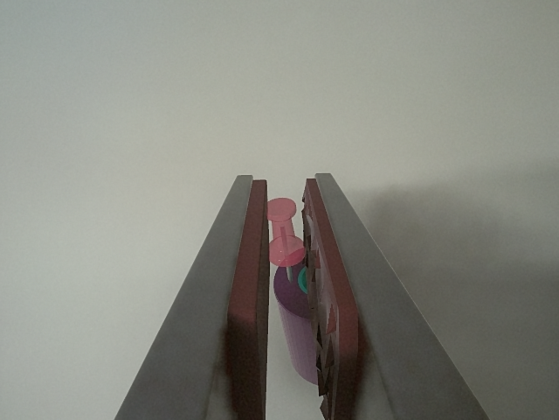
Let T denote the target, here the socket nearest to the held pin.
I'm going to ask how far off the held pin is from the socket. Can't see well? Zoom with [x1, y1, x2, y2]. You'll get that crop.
[220, 200, 380, 360]
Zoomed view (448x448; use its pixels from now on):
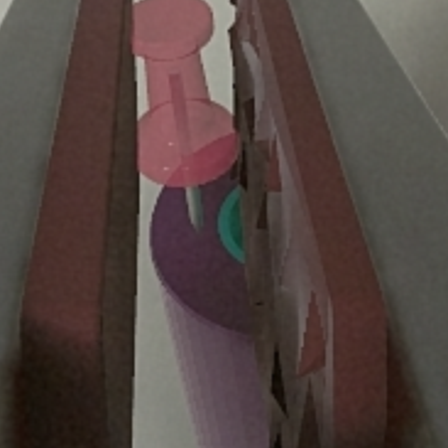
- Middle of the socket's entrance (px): [280, 220]
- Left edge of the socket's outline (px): [228, 226]
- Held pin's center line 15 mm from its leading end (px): [179, 106]
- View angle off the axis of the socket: 38°
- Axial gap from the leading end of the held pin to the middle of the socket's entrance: 3 mm
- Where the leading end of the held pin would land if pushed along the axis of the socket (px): [202, 256]
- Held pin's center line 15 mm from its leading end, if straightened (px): [178, 119]
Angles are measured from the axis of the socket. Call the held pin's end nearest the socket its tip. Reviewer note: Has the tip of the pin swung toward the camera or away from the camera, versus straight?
The tip has swung 5° toward the camera.
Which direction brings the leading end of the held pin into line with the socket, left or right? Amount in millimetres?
7 mm right
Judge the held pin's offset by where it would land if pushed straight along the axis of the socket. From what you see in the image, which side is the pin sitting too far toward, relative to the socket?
The left
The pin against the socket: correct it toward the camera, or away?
away
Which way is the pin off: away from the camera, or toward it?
toward
